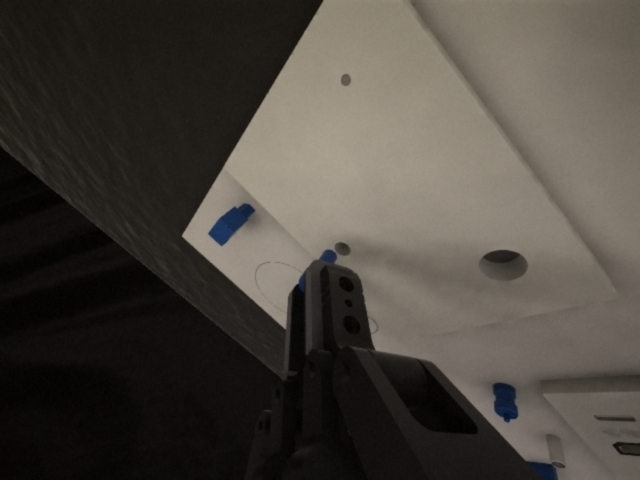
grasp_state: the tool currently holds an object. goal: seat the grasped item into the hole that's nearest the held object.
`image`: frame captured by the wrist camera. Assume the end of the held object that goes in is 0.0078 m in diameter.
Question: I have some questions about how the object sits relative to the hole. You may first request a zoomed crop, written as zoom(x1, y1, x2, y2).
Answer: zoom(280, 210, 380, 310)
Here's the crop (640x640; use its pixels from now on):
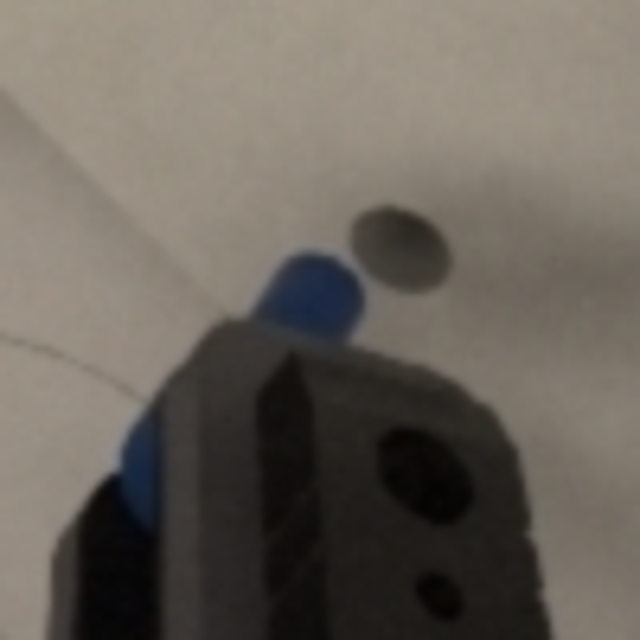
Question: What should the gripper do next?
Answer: Swing the object's tail end 11° further from the camera, pivoting on its leading end. Shift the object 3.9 mm to the right. Then slide it straight in.
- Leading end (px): x=320, y=291
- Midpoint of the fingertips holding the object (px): x=269, y=542
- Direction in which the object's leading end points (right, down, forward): [0.33, -0.45, 0.83]
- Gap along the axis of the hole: 9.1 mm
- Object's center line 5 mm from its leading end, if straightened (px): x=296, y=331
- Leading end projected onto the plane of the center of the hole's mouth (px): x=360, y=224
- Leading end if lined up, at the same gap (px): x=360, y=320
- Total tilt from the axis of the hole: 11°
